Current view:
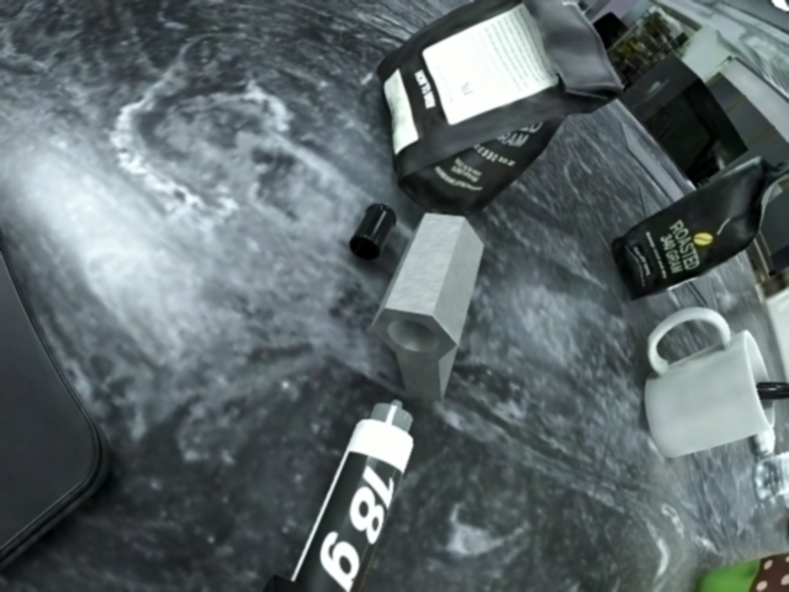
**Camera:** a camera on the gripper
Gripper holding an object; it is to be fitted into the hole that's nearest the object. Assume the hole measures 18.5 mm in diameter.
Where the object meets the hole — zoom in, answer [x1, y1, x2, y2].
[170, 182, 580, 592]
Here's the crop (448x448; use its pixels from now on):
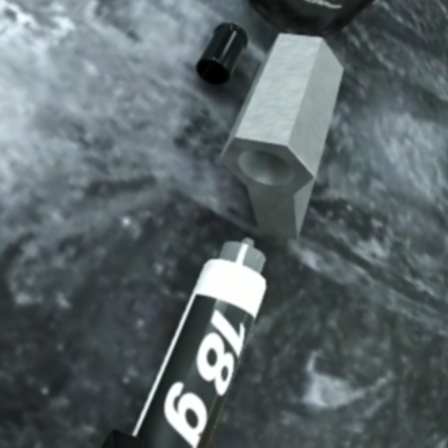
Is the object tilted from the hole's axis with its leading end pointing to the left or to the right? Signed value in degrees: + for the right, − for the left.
1
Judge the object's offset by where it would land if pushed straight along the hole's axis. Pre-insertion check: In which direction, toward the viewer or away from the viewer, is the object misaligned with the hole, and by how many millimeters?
Toward the viewer, 4 mm
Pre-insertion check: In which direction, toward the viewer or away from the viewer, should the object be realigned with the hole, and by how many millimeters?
Away from the viewer, 4 mm
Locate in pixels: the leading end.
(249, 238)
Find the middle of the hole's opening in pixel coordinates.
(265, 168)
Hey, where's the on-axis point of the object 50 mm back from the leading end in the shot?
(183, 408)
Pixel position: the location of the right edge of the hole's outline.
(293, 178)
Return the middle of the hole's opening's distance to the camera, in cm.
14.2 cm
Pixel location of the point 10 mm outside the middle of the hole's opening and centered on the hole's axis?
(256, 194)
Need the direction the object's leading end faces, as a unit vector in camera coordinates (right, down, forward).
[0.32, -0.73, 0.60]
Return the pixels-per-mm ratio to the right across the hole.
3.1
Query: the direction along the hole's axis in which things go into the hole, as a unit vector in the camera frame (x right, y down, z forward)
[0.31, -0.74, 0.60]
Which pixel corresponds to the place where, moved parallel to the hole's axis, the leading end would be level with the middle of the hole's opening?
(275, 164)
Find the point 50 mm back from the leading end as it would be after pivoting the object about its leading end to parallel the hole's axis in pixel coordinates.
(185, 408)
